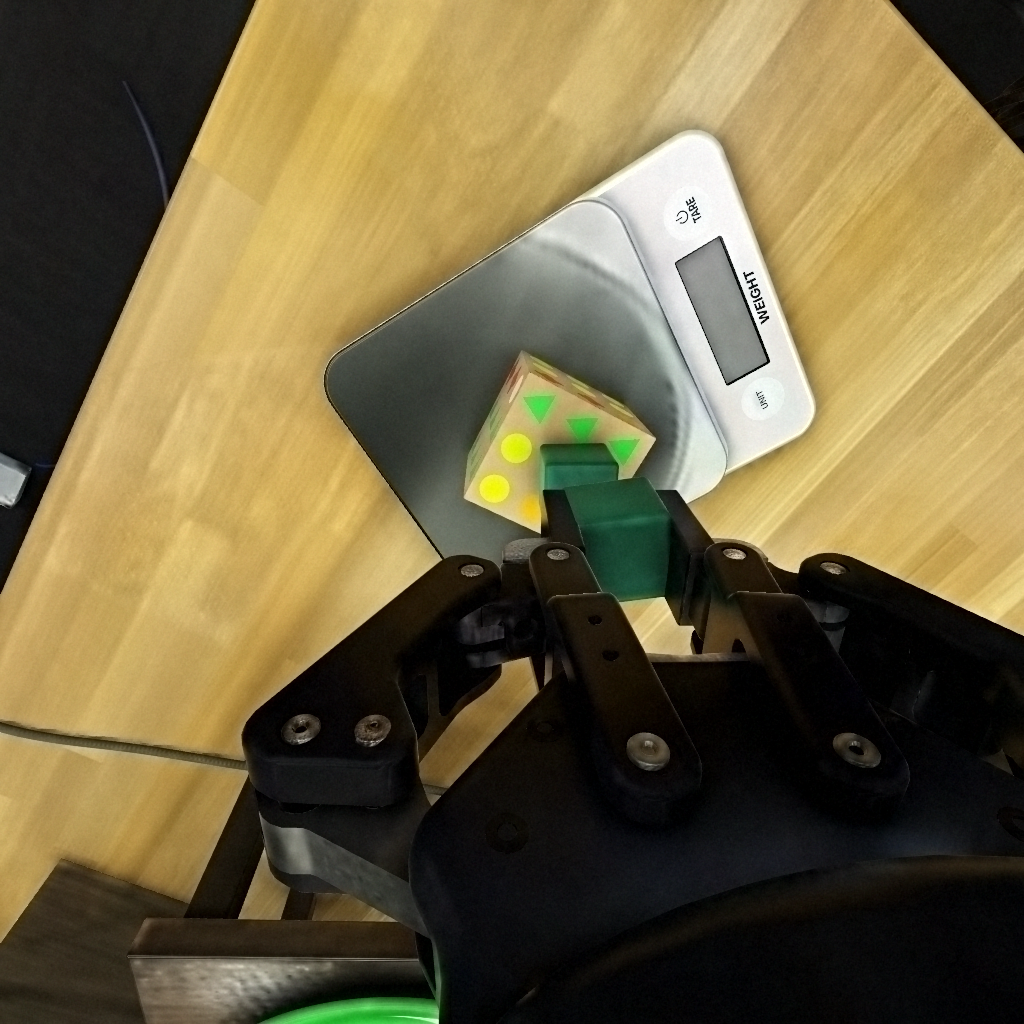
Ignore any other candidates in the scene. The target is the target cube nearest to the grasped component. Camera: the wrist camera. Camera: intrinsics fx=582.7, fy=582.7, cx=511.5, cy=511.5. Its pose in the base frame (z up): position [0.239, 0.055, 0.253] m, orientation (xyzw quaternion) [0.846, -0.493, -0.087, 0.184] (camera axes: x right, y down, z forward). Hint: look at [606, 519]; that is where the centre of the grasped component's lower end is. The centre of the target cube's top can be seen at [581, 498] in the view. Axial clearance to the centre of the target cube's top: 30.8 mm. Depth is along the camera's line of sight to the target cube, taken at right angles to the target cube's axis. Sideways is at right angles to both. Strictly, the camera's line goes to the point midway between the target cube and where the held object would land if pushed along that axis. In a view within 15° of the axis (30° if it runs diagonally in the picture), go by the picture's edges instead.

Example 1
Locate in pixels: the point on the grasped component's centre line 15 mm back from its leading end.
[615, 543]
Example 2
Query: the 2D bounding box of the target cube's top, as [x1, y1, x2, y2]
[544, 463, 619, 532]
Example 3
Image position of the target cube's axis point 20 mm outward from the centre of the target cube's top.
[590, 522]
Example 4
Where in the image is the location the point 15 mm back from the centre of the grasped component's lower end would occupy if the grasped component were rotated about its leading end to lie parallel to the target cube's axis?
[616, 541]
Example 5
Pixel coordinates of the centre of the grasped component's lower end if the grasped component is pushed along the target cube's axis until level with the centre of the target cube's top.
[589, 482]
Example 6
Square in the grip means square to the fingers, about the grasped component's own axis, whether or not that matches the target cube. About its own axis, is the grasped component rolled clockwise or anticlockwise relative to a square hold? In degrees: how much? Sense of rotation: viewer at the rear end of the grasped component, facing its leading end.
8 deg anticlockwise
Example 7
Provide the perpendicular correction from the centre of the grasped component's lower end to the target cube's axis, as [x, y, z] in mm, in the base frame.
[-6.5, -0.7, 0.0]
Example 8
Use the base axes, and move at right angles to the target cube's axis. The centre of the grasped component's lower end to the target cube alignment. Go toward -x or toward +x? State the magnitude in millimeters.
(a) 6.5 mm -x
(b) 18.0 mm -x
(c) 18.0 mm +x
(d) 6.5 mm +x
a
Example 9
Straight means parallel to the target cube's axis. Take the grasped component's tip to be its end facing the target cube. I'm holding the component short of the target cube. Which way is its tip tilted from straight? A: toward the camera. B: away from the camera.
A
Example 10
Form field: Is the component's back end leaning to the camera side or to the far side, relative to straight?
The back end leans 2° to the far side.
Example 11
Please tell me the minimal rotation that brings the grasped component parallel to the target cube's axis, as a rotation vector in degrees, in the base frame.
[-1, 2, 0]
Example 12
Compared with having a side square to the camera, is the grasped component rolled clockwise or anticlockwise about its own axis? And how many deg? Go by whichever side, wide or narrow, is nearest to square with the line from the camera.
15 deg clockwise
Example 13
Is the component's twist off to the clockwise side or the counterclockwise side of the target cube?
counterclockwise
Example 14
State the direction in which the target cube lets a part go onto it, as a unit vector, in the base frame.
[0.00, 0.00, -1.00]
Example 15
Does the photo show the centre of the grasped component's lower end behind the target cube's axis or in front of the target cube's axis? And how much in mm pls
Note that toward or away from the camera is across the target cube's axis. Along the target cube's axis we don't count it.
4.4 mm in front
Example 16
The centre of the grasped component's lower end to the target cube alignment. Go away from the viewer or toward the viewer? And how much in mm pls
4.4 mm away
